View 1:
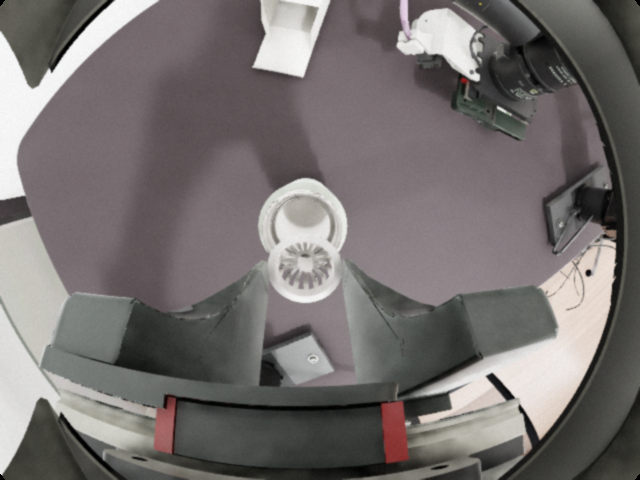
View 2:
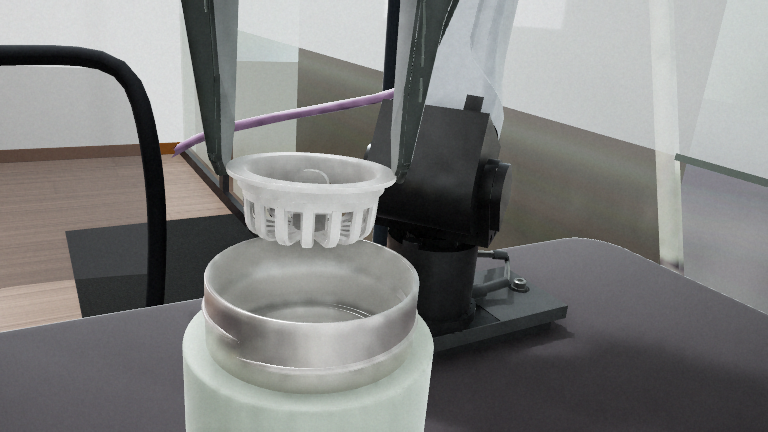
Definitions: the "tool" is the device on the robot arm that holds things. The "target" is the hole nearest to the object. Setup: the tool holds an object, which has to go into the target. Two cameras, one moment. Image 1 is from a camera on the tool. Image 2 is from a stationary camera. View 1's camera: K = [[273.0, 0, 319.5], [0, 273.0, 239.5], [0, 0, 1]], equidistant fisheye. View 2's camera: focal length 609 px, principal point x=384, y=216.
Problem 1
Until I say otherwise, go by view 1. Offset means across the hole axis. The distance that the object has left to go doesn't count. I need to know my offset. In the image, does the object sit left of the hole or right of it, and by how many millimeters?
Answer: Right of it, 3.7 mm
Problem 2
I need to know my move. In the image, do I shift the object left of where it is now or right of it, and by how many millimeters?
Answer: Left of it, 3.7 mm
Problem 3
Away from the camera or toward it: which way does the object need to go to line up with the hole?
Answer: toward
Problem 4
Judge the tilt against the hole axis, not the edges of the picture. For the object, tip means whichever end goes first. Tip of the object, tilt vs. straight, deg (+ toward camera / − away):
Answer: 4°
